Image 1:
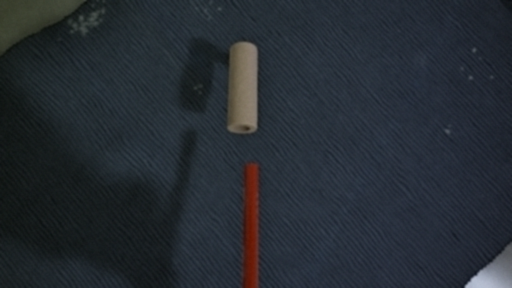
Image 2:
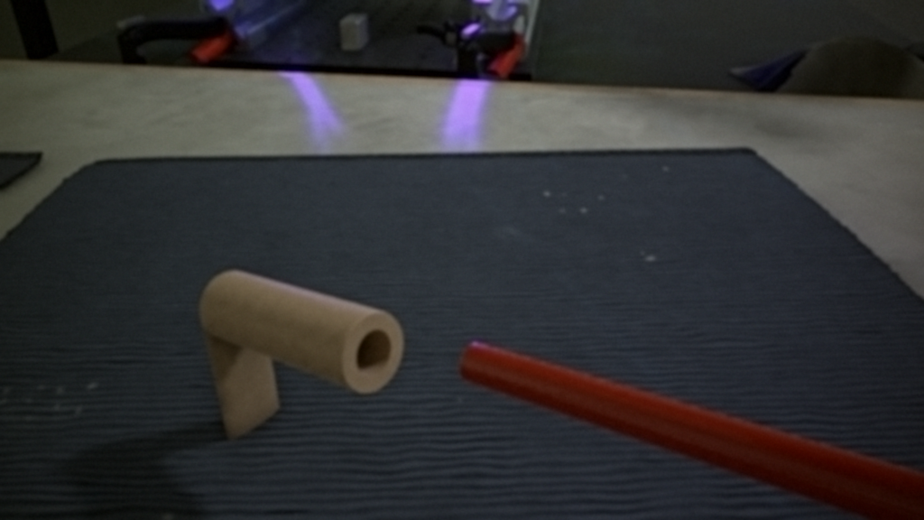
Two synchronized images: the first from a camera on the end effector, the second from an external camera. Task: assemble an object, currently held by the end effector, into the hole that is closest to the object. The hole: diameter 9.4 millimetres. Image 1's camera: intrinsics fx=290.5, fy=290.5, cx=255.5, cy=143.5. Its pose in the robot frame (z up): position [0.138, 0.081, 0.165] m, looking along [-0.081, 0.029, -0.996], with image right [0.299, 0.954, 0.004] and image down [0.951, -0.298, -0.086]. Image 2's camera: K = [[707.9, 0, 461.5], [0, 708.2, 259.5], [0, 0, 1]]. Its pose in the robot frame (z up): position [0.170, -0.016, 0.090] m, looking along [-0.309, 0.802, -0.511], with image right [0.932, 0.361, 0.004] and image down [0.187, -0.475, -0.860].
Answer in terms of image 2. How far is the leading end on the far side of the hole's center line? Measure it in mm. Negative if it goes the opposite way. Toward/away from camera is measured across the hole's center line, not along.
3.5
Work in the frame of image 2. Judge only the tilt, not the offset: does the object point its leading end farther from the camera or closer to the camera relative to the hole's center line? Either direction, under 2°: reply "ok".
ok
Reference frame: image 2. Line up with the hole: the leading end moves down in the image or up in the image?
down
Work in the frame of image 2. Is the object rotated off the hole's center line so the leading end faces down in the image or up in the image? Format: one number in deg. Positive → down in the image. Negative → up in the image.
0
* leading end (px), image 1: (251, 165)
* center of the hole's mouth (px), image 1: (242, 128)
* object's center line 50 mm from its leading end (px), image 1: (250, 265)
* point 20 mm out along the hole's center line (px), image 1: (241, 163)
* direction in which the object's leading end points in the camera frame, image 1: [0.00, -0.96, 0.27]
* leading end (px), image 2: (472, 362)
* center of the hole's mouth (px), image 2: (374, 352)
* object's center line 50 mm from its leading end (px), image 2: (752, 451)
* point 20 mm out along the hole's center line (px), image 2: (450, 378)
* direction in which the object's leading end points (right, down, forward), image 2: [-0.77, -0.16, 0.62]
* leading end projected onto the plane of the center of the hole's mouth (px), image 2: (392, 337)
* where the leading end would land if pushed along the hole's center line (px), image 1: (251, 128)
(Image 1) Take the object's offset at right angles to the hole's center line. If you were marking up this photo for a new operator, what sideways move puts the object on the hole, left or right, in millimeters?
Left, 5.2 mm
